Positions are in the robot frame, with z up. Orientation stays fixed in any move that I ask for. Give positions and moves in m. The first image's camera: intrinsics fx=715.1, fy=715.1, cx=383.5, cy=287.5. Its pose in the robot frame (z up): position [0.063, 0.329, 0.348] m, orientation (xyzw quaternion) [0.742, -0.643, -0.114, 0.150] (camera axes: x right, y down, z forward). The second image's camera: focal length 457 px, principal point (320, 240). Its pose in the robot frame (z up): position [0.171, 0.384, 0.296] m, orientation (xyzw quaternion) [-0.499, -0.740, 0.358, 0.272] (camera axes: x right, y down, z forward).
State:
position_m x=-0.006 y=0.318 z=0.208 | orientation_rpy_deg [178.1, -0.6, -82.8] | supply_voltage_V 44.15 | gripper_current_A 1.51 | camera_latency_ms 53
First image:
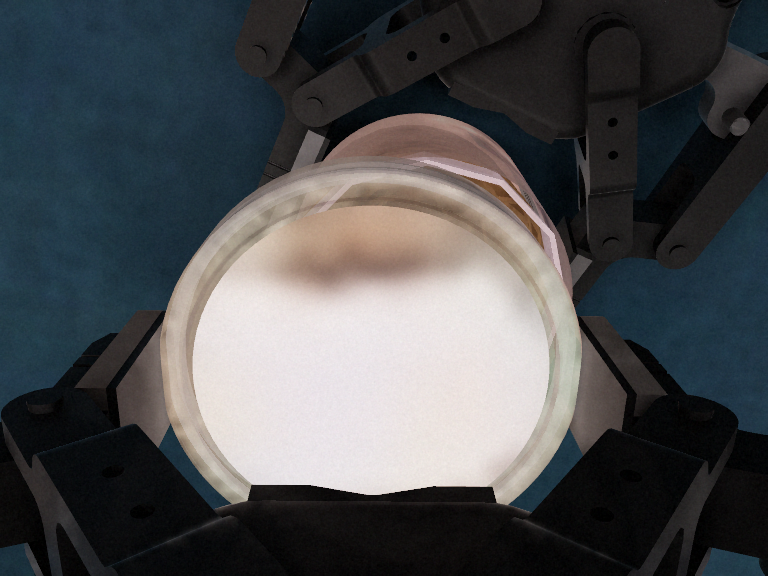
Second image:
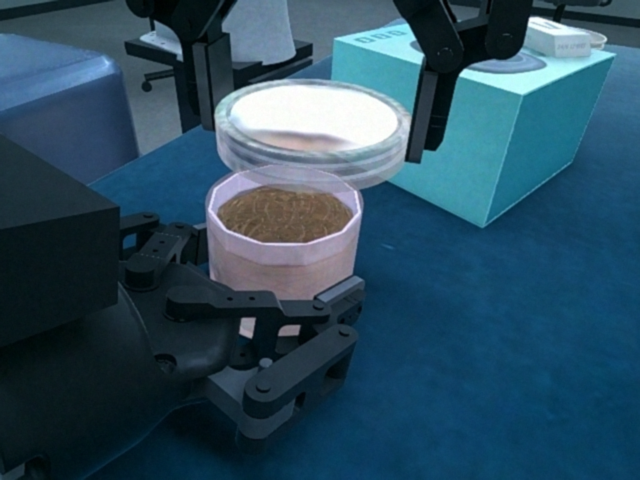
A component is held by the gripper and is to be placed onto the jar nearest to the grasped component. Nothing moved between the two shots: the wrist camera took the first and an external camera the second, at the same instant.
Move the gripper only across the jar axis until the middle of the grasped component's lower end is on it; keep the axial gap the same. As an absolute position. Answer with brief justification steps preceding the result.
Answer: Now at x=-0.006 y=0.318 z=0.208
Move by x=-0.002 y=-0.013 z=0.000
x: -0.006 - 0.002 = -0.008
y: 0.318 - 0.013 = 0.305
z: 0.208 + 0.000 = 0.208
=> x=-0.008 y=0.305 z=0.208
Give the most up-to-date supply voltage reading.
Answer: 44.15 V
